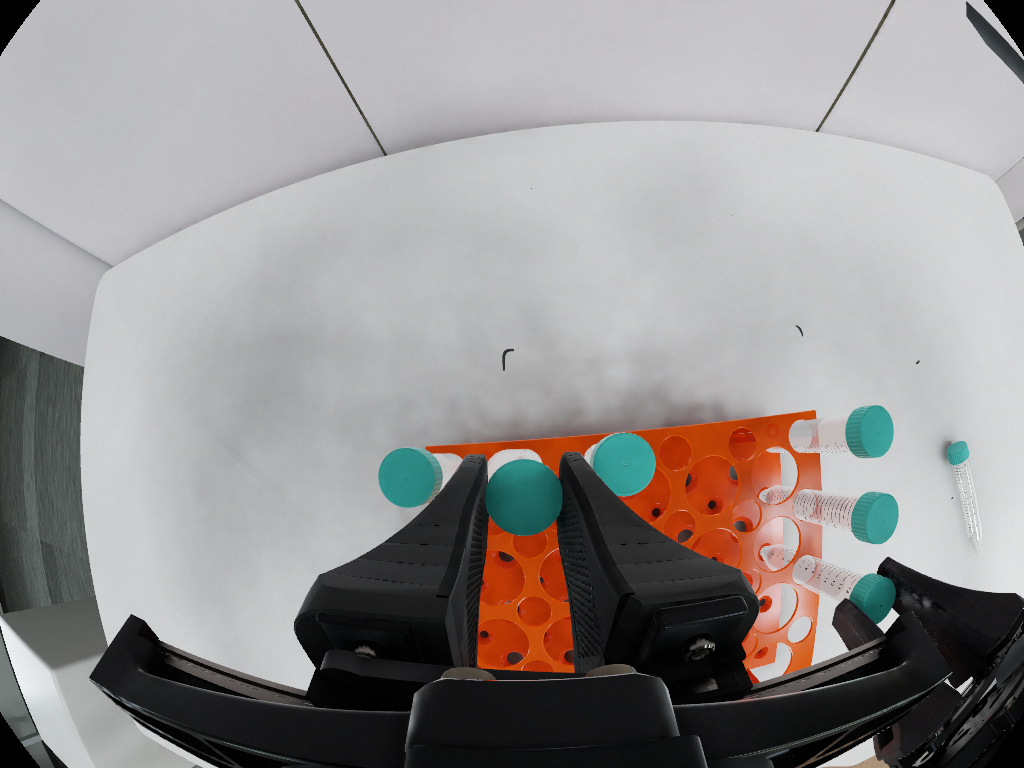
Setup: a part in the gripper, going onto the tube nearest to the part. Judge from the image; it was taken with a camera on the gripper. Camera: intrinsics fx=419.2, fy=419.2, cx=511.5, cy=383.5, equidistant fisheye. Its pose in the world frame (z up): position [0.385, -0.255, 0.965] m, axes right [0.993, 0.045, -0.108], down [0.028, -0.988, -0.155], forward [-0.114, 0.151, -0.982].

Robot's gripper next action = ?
Tilt the part's back end 6° left and 3° down in the image, pivoting on its leading end. Shift the part 5.8 mm left and 5.2 mm up in the image. Then slide it straight on.
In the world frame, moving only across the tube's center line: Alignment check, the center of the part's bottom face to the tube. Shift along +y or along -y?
+y
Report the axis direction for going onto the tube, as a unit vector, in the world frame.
[0.00, 0.00, -1.00]
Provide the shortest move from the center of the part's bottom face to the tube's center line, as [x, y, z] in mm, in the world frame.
[-6.0, 4.9, 0.0]
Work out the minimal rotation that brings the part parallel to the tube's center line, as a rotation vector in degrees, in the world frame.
[3, -6, 0]
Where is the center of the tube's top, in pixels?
(509,474)
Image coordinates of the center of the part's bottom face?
(523,495)
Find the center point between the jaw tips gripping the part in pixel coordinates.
(522,477)
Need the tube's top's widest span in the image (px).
51 px
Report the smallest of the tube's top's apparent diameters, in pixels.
50 px
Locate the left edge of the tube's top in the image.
(484,474)
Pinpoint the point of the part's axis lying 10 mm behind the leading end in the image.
(524,497)
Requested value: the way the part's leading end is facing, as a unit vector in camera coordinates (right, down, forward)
[0.00, 0.20, 0.98]
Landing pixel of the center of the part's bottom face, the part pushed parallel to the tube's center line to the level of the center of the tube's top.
(527,490)
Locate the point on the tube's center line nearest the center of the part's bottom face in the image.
(503,477)
